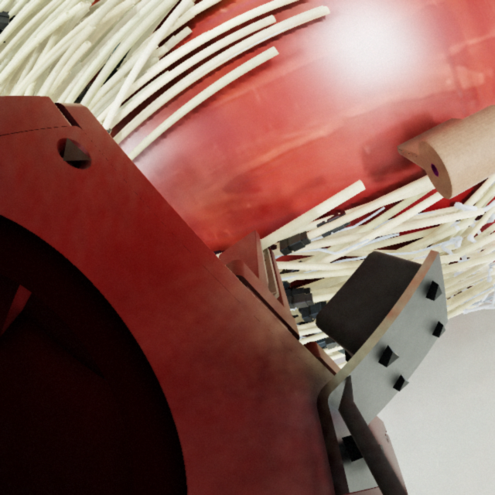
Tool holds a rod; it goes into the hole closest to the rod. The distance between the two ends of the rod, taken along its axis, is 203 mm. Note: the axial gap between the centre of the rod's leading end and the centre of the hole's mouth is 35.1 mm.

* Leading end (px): [362, 184]
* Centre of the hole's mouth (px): [434, 170]
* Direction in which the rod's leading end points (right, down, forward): [0.80, -0.48, -0.36]
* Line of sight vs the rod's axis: 80°
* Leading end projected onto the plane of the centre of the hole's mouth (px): [423, 152]
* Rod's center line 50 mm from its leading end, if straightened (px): [275, 230]

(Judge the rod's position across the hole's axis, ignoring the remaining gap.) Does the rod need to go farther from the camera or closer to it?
Closer to the camera, by 3.7 mm.

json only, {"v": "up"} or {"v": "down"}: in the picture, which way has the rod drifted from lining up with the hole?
{"v": "up"}

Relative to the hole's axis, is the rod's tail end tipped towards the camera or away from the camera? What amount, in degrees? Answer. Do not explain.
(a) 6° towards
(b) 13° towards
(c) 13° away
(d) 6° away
a

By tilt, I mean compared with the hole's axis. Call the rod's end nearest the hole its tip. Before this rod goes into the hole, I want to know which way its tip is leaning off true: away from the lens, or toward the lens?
Away from the lens

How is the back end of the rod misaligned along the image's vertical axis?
Tilted down

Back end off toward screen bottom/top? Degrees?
Toward screen bottom, 4°
